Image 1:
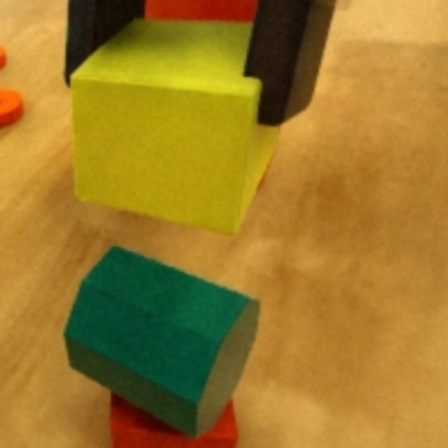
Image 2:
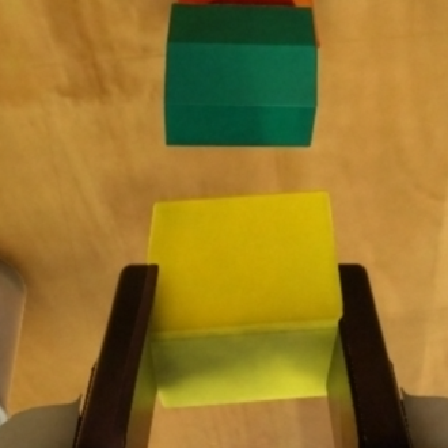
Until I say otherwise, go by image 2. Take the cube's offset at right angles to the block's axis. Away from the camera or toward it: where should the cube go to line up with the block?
Away from it

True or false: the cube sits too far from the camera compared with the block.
False

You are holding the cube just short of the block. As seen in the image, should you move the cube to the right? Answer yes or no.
No

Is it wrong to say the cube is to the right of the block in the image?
No

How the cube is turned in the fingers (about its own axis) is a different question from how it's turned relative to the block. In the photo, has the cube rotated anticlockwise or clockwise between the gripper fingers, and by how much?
It has rotated 5.7° anticlockwise between the fingers.

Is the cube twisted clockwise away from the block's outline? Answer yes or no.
No

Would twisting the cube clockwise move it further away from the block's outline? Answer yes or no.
No

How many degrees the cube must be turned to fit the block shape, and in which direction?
7.6° clockwise
